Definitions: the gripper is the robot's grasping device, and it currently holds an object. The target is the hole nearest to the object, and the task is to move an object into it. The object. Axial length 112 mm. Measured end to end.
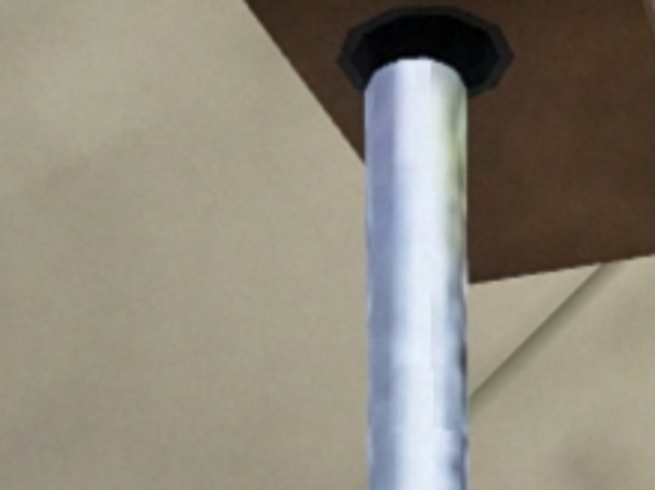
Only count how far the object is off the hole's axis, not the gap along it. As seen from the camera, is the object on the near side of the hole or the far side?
near
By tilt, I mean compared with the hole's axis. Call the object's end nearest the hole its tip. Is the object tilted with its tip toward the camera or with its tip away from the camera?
It's tilted 2° with its tip toward the camera.
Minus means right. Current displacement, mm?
0.6 mm
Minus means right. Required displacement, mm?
-0.6 mm
